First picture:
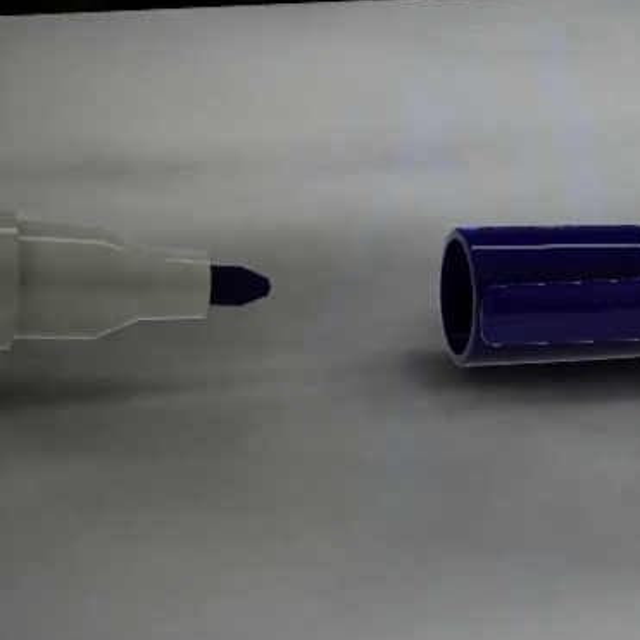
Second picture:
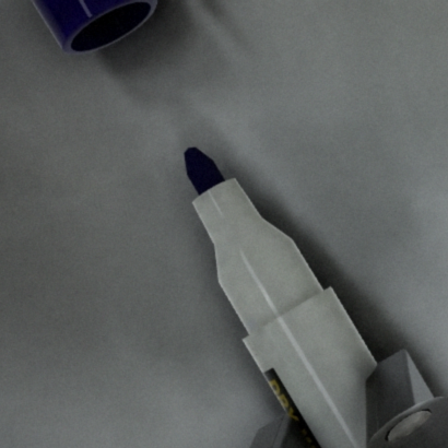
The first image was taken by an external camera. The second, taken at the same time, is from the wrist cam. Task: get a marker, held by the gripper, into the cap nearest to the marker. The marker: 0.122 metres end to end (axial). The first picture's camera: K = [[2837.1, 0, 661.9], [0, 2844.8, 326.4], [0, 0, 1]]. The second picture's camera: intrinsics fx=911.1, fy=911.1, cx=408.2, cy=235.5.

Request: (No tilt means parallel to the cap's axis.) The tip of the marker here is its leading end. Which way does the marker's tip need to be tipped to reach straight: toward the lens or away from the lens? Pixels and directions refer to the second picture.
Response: Toward the lens, by 3.4°.
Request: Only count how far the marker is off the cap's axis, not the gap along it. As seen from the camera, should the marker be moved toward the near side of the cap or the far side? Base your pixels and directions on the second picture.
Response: far
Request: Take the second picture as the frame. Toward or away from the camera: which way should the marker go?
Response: Away from the camera
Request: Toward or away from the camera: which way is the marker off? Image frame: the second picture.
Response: Toward the camera
